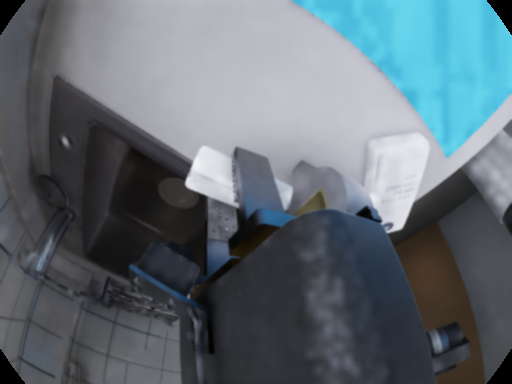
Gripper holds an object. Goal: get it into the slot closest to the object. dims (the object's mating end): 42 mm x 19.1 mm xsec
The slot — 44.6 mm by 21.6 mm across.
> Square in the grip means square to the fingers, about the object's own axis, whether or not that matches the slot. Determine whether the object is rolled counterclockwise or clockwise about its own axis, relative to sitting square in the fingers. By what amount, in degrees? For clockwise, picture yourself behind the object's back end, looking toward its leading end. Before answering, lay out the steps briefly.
Across its leading end, its midline runs from (275, 214) to (280, 194)
Square in the fingers, that would run from (278, 212) to (277, 196)
So it's rolled about 26° clockwise
Answer: 26 deg clockwise

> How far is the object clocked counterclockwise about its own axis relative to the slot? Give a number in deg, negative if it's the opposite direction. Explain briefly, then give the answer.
Across its leading end, its midline runs from (275, 214) to (280, 194)
Matched to the slot, that would run from (278, 212) to (277, 196)
So it's rolled about 26° clockwise
Answer: -26

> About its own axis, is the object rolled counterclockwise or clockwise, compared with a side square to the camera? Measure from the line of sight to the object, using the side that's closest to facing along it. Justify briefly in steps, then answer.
Across its leading end, its midline runs from (275, 214) to (280, 194)
Square to the camera, that would run from (273, 214) to (282, 193)
So it's rolled about 22° counterclockwise
Answer: Counterclockwise

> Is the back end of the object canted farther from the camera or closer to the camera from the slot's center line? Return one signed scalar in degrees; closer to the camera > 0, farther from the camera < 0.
0

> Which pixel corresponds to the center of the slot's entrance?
(305, 215)

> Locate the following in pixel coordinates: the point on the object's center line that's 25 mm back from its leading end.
(249, 191)

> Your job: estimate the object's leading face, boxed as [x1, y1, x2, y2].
[263, 187, 295, 217]

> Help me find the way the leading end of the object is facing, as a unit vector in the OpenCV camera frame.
[0.87, 0.38, 0.32]

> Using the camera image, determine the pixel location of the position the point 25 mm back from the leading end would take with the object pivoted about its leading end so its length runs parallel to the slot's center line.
(248, 192)

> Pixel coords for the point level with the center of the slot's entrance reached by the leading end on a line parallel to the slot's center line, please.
(304, 214)

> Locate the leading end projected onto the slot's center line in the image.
(279, 204)

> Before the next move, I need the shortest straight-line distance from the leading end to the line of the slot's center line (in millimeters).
2.3
